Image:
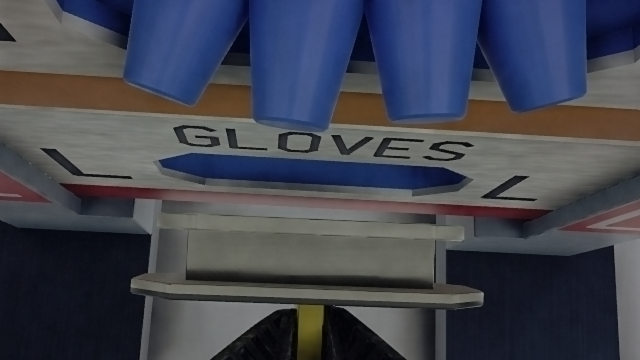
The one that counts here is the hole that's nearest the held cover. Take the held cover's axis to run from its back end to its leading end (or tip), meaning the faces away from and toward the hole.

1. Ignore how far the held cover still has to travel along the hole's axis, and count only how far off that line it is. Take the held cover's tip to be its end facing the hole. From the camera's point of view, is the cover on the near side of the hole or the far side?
The near side.
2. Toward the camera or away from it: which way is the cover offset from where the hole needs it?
Toward
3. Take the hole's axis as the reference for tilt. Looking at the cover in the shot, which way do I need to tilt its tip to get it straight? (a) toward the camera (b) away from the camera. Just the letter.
b
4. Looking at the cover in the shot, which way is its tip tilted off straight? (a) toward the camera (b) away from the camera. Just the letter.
a
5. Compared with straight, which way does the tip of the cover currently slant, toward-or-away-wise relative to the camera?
Toward the camera
